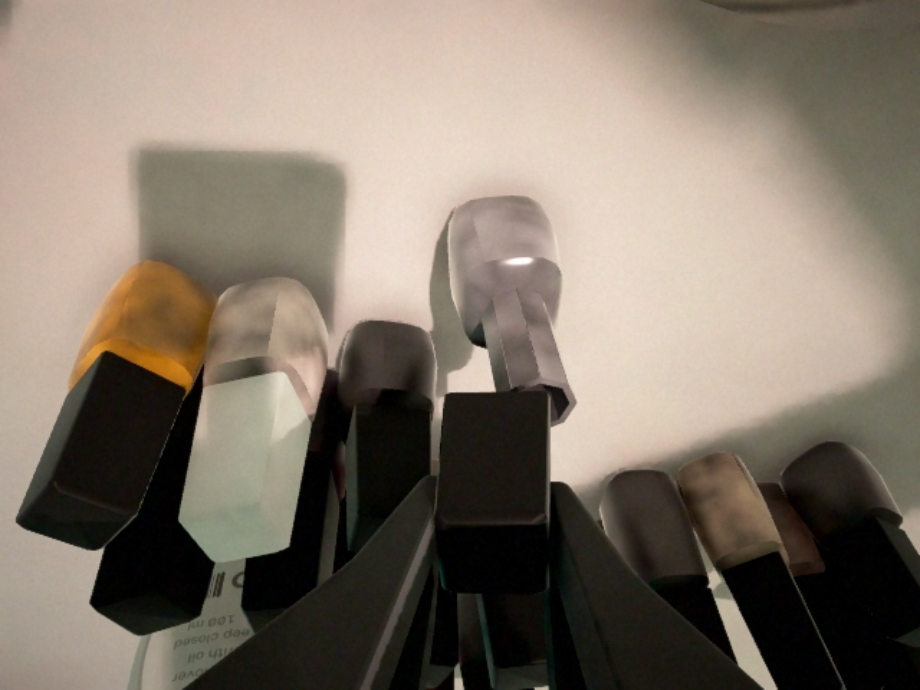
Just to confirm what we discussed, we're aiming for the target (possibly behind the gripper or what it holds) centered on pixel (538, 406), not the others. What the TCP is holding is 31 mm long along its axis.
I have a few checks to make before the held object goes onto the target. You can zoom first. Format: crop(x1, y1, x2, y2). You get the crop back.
crop(330, 290, 690, 650)
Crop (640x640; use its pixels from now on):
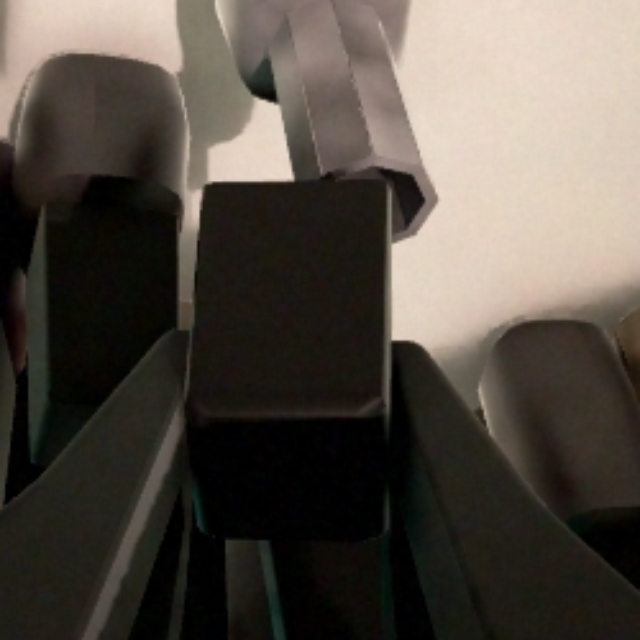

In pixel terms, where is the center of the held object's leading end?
(298, 258)

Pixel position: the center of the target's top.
(369, 206)

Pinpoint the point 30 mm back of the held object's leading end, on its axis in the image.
(288, 470)

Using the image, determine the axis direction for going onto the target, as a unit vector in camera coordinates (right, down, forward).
[-0.10, -0.65, 0.75]

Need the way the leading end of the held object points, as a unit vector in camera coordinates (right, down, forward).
[0.08, -0.47, 0.88]

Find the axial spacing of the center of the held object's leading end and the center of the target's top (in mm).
4.1 mm

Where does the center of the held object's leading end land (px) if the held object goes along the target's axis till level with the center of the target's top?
(293, 230)

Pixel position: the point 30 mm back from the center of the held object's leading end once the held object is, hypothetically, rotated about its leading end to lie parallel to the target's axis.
(347, 518)

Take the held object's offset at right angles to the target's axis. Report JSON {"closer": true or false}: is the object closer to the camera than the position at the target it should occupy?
{"closer": false}

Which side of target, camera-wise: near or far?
Far.

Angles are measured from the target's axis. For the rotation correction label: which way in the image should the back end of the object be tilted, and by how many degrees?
Right, 7°

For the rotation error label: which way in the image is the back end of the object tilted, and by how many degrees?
Left, 7°

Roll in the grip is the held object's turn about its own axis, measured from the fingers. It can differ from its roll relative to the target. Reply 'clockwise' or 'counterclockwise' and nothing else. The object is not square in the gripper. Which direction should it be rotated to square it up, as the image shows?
clockwise

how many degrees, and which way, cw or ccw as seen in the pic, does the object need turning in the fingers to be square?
5° cw

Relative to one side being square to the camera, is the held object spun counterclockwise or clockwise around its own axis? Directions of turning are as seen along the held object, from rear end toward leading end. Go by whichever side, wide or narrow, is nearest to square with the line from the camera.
counterclockwise

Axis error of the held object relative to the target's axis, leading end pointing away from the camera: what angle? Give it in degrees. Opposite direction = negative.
14

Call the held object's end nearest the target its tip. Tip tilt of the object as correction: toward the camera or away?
As correction, the tip should be tilted 14° toward the camera.
